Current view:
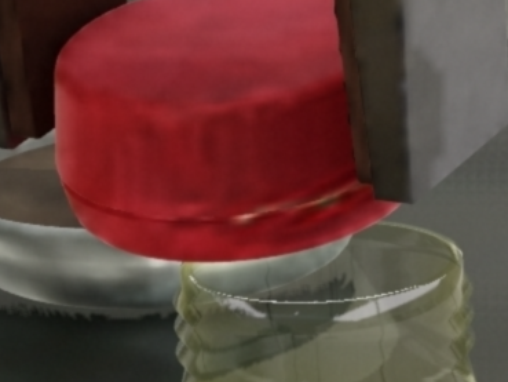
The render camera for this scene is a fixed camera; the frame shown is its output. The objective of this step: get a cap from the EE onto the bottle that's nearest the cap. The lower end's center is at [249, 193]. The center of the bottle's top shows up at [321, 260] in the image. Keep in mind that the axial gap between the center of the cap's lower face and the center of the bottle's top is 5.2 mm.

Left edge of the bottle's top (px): [178, 268]
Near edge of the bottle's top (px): [324, 304]
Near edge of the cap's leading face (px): [253, 265]
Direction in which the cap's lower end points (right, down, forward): [0.09, 0.91, 0.41]
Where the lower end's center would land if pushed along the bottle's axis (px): [251, 240]

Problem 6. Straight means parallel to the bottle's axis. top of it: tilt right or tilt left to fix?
right

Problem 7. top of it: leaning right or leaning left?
left

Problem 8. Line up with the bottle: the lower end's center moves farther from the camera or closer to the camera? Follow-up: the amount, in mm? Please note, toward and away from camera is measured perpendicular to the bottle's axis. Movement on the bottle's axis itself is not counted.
Closer, 8.5 mm

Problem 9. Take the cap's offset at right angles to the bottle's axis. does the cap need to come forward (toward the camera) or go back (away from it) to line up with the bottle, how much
forward, 8.5 mm

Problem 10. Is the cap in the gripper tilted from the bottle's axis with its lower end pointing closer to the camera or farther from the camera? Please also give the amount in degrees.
Farther, 7°

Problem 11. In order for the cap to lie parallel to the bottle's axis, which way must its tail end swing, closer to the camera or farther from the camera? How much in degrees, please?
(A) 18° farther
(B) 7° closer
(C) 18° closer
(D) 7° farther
D

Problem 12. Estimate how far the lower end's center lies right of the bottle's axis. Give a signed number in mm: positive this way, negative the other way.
-7.2

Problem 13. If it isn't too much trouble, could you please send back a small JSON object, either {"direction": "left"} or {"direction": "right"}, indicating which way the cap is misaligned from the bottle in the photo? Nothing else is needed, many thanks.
{"direction": "left"}
